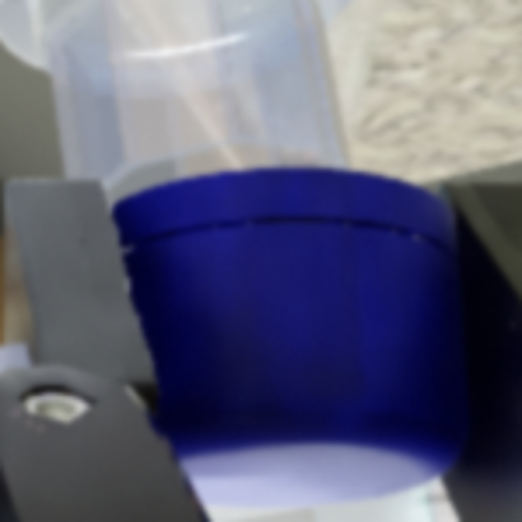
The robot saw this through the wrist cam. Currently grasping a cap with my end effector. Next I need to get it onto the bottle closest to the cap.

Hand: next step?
Tilt the cap's tail end 7° right, pivoting on its leading end. Move the cap 4.0 mm left and 2.2 mm away from the camera. Then guide it straight on.
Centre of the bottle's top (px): [213, 195]
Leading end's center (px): [269, 229]
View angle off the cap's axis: 71°
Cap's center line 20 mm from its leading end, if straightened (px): [311, 468]
